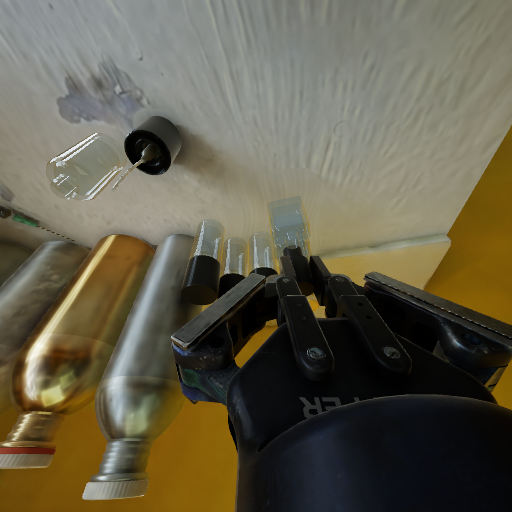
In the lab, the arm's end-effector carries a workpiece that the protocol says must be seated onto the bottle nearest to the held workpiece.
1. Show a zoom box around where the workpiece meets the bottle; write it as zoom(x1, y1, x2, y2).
zoom(250, 200, 350, 300)
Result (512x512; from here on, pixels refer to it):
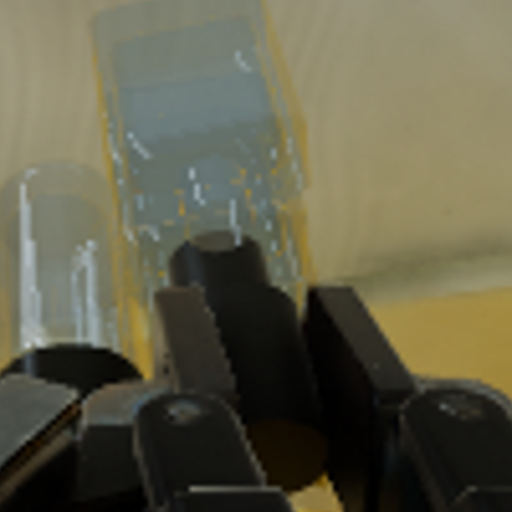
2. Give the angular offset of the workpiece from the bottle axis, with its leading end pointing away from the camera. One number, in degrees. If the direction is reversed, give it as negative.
2
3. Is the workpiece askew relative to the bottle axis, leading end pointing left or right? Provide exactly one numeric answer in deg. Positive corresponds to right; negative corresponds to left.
1
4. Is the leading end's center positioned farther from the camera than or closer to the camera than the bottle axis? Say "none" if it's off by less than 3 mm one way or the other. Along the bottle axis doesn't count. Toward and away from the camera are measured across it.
none
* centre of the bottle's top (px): (220, 225)
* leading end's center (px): (239, 325)
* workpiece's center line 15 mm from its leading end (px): (253, 396)
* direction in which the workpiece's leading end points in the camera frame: [-0.01, -0.69, 0.72]
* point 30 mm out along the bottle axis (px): (248, 357)
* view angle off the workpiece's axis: 47 deg
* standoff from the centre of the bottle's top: 21.8 mm
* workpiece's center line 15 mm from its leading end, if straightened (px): (255, 398)
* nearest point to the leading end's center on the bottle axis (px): (240, 318)
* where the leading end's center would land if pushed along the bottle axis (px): (219, 233)
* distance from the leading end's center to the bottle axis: 1.8 mm
